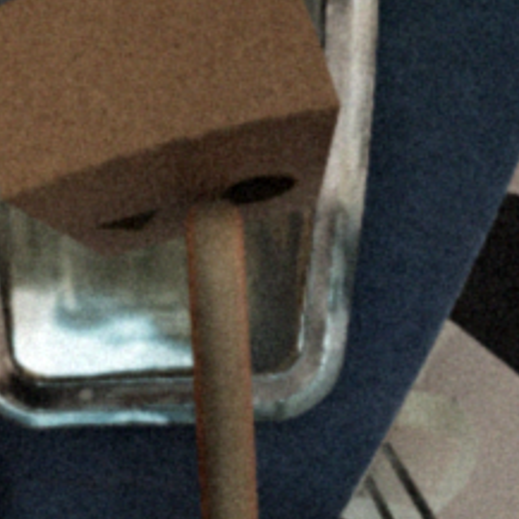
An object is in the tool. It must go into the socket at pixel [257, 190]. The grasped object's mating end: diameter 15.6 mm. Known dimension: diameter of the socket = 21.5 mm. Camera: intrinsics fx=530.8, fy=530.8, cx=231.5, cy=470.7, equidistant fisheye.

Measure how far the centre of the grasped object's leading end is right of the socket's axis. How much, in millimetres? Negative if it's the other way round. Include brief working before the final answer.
Leading end at (213, 203), socket at (257, 190)
Gap along the axis ≈ 1.6 mm
Pushed straight in, it lands at (211, 198)
Its miss has a component of 45.9 px left
Scale that way ≈ 3.6 px/mm
Offset = 45.9 / 3.6 = 12.8 mm
=> -12.8

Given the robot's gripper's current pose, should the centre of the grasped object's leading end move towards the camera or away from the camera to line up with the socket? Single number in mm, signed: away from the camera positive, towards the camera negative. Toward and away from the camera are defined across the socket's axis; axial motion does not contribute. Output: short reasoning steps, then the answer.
Leading end at (213, 203), socket at (257, 190)
Gap along the axis ≈ 1.6 mm
Pushed straight in, it lands at (211, 198)
Its miss has a component of 2.3 px towards the camera
Scale that way ≈ 1.12 px/mm
Offset = 2.3 / 1.12 = 2.1 mm
=> 2.1

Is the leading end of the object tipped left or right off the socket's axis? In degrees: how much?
9° right
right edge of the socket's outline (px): (294, 182)
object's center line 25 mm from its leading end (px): (217, 288)
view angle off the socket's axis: 71°
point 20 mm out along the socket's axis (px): (273, 255)
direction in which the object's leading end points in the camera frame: [-0.05, -0.99, -0.16]
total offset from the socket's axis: 12.9 mm
